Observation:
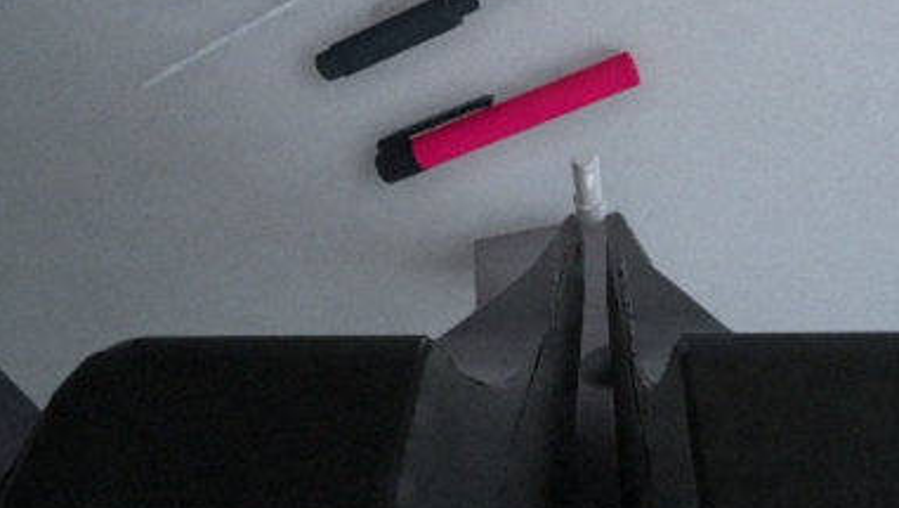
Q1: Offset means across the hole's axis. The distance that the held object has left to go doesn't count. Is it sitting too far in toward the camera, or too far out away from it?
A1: Too far out away from it

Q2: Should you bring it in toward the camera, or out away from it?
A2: In toward the camera

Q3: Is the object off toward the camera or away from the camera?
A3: away from the camera

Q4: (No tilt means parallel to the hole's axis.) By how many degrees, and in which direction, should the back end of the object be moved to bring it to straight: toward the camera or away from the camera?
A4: 26°, away from the camera

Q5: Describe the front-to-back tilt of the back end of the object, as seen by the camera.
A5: Leaning toward the camera

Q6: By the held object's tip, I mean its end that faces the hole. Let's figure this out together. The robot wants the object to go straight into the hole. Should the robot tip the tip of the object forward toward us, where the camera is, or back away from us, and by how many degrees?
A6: Forward toward us, 26 degrees.
